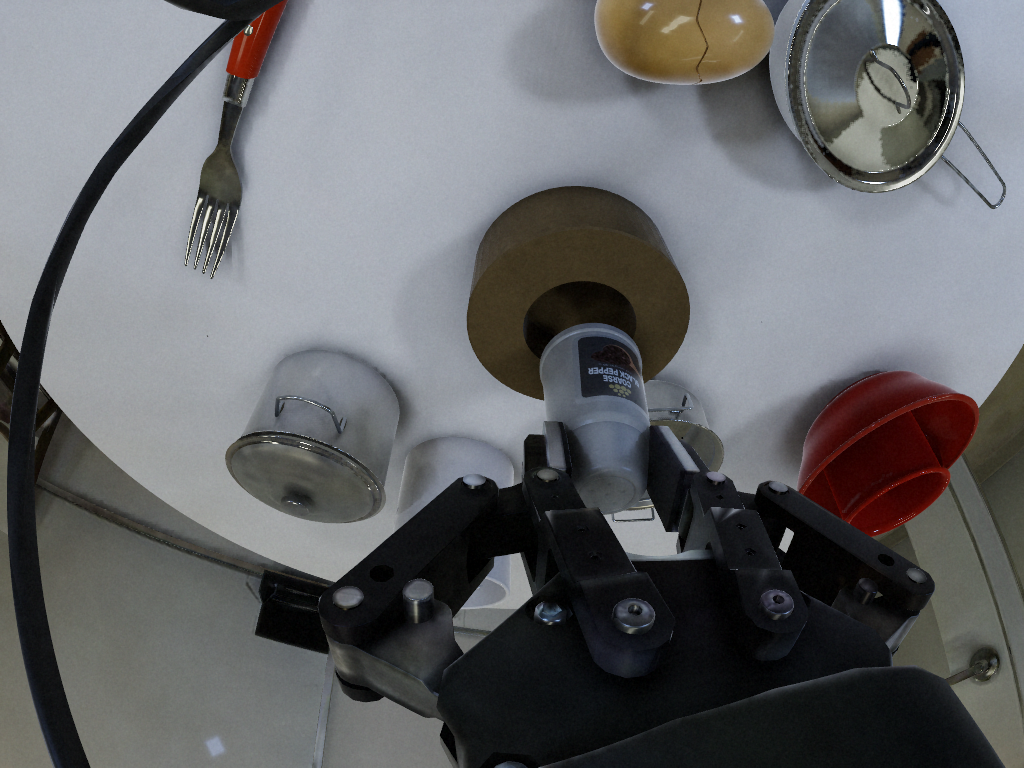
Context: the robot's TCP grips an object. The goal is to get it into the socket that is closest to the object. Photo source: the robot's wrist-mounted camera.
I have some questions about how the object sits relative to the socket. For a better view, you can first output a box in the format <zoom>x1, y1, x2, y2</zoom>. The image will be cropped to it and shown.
<zoom>330, 260, 760, 690</zoom>
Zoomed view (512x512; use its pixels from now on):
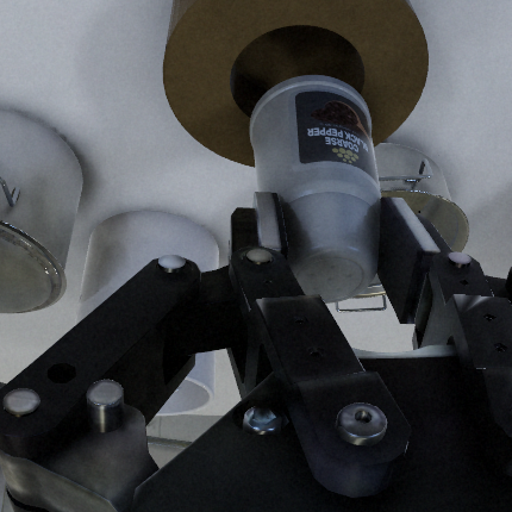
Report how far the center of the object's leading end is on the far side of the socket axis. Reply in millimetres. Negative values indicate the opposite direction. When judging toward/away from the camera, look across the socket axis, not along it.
+16.9
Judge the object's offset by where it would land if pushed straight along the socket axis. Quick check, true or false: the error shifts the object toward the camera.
False
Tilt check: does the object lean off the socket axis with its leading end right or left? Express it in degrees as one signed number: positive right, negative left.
0
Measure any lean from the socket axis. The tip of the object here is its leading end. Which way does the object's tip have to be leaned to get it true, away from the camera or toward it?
Toward
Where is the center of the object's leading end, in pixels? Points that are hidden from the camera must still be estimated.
(310, 124)
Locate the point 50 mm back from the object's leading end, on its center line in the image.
(322, 223)
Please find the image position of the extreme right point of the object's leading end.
(369, 116)
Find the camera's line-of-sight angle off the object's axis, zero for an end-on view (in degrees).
37 degrees
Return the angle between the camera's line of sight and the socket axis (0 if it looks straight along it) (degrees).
40 degrees
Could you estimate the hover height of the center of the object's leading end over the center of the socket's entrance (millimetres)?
5.2 mm
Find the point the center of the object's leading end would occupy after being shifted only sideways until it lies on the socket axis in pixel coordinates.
(299, 91)
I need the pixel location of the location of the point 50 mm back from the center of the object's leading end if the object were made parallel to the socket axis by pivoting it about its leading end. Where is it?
(324, 235)
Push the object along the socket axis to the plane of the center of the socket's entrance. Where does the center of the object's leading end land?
(308, 115)
